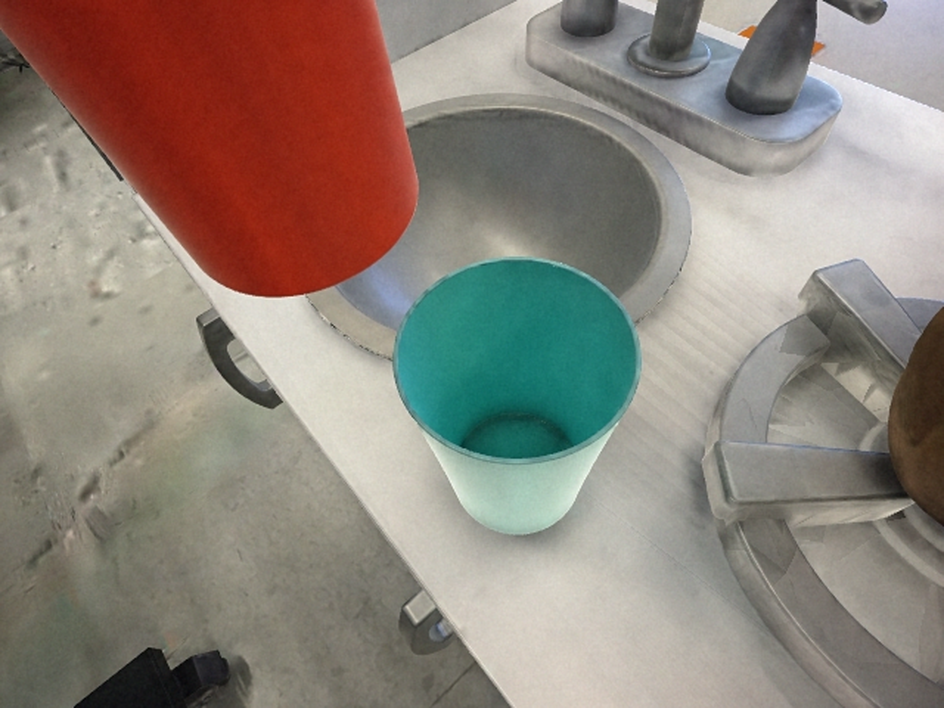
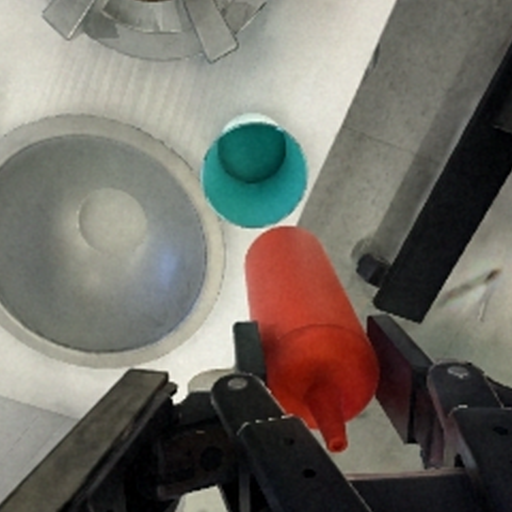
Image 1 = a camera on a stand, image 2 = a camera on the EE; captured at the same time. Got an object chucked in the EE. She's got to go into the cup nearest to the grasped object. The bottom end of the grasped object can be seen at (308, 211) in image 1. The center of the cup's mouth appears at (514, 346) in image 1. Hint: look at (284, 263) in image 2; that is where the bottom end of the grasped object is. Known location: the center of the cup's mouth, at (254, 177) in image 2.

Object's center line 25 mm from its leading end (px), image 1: (223, 40)
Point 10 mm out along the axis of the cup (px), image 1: (514, 316)
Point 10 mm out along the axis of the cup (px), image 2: (254, 182)
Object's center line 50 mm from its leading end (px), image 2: (301, 320)
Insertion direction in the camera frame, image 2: [0.04, -0.43, 0.90]
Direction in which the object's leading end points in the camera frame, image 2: [0.00, -0.45, 0.89]
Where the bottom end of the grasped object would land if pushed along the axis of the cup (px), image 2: (279, 236)
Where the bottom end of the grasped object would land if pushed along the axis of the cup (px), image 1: (364, 342)
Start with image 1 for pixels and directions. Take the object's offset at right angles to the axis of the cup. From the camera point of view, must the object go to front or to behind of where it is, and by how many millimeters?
To front, 9.2 mm
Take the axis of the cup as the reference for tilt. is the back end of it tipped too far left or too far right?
left
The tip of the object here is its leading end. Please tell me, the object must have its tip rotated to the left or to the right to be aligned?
To the left.
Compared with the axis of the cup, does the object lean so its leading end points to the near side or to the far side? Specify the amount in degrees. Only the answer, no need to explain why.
Far side, 1.1°
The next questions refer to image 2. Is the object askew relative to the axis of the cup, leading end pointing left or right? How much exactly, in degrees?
Left, 2.2°
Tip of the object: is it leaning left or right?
Left.
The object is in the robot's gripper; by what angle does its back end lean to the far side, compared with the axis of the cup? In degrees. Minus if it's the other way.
1.4
